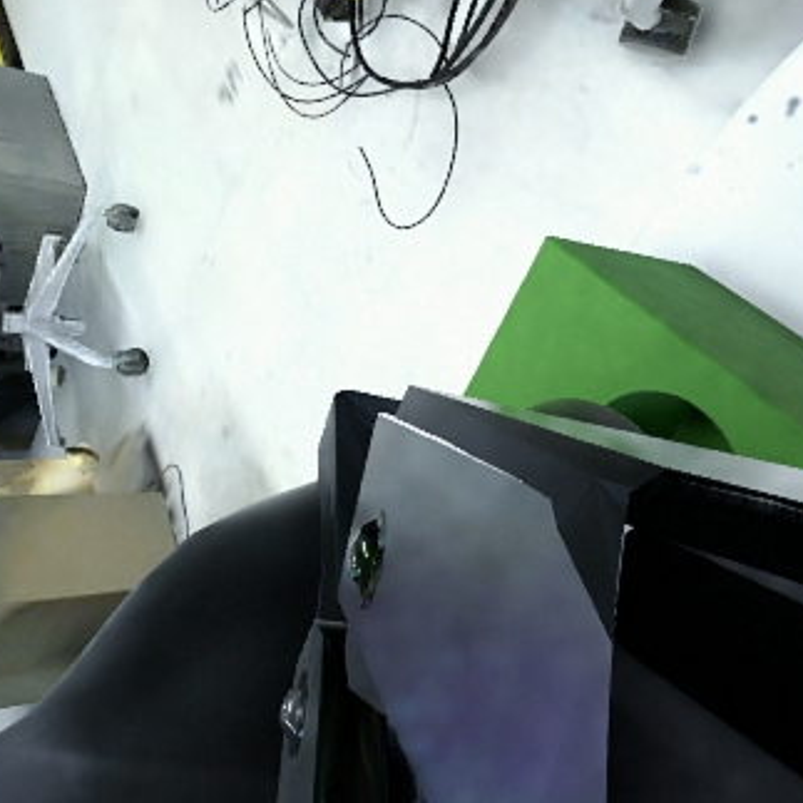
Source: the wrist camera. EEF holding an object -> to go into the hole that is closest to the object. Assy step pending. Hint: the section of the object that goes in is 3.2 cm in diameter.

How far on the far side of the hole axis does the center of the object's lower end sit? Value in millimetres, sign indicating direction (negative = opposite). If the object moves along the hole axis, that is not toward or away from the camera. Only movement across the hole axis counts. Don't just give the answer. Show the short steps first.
Leading end at (582, 497), hole at (650, 489)
Gap along the axis ≈ 18.2 mm
Pushed straight in, it lands at (652, 492)
Its miss has a component of 1.7 px closer to the camera
Scale that way ≈ 5.17 px/mm
Offset = 1.7 / 5.17 = 0.3 mm
=> -0.3
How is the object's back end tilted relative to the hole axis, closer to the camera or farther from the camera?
closer
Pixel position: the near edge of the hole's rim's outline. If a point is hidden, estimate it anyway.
(743, 482)
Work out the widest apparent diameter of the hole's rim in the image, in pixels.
205 px
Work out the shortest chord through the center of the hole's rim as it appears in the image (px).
169 px
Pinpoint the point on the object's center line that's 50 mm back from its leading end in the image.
(366, 622)
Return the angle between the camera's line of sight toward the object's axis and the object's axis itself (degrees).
33 degrees
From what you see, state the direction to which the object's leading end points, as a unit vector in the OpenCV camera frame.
[0.67, -0.10, 0.74]
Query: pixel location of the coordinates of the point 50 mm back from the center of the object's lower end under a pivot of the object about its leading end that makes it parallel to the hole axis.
(309, 518)
